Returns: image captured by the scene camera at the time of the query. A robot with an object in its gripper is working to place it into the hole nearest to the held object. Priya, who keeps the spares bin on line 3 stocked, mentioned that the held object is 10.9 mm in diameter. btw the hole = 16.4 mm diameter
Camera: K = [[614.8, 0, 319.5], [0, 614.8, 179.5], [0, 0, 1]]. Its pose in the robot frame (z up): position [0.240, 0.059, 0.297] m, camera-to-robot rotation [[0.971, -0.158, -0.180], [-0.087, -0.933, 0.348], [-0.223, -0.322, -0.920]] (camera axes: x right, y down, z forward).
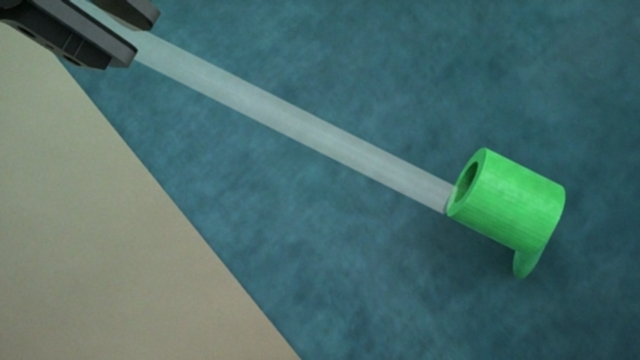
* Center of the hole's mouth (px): [465, 182]
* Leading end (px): [450, 200]
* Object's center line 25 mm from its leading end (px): [388, 169]
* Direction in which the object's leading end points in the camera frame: [0.89, 0.45, 0.02]
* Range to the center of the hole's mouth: 22.6 cm
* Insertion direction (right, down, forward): [0.89, 0.45, 0.02]
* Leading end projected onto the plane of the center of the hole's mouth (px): [453, 202]

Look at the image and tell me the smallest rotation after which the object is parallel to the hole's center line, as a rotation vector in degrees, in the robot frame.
[0, 0, 0]

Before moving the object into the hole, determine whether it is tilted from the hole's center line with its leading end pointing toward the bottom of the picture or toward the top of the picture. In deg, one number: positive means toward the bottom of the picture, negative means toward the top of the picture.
0.0

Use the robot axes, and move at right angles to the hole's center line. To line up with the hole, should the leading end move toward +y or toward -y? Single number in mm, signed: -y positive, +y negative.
-5.8

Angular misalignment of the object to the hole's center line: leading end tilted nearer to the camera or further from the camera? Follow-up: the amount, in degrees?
0.5° nearer

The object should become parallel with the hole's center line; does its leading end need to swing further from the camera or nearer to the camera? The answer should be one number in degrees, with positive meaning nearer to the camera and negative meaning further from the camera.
-0.5

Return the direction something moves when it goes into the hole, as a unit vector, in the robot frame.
[0.79, -0.49, -0.36]

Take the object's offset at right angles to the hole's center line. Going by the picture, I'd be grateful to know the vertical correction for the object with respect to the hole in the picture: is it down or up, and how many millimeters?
Up, 8.5 mm
